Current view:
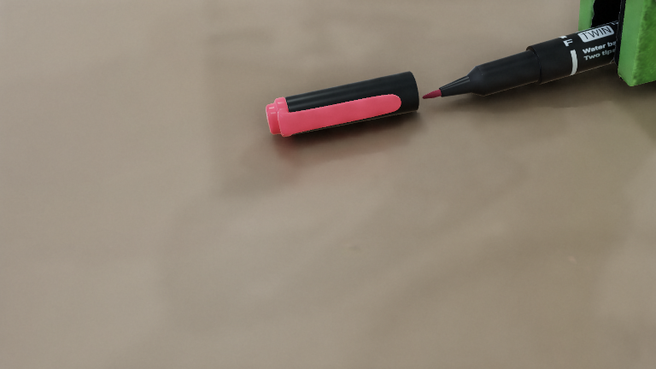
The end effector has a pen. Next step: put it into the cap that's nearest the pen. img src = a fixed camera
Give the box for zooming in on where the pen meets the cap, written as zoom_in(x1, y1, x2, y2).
zoom_in(370, 60, 510, 200)
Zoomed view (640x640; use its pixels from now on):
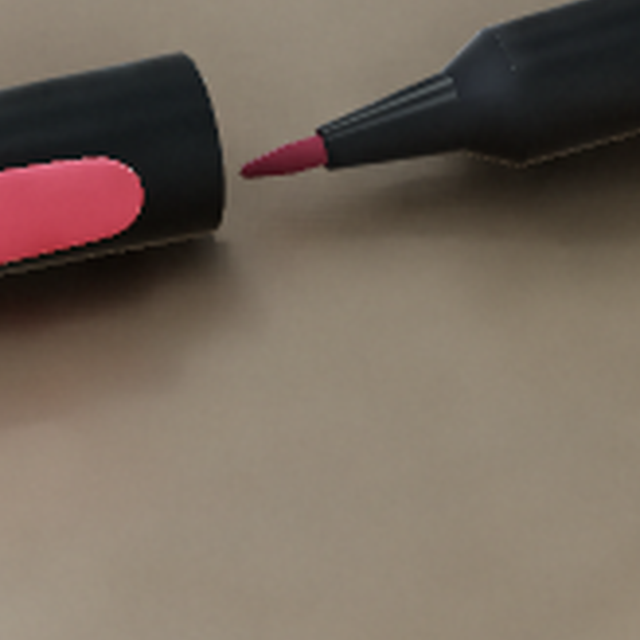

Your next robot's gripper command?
Tilt the pen's rear end 5° toward the bottom of the picture and 3° to the far side, pivoting on its leading end. Move the pen 2.3 mm toward the top of the picture. Then guide it straight in.
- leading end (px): (239, 173)
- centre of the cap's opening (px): (198, 142)
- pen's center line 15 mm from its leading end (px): (480, 103)
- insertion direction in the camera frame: [-0.97, 0.21, -0.10]
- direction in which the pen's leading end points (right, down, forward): [-0.96, 0.28, -0.03]
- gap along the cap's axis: 2.4 mm
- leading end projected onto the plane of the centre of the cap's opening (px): (200, 181)
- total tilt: 6°
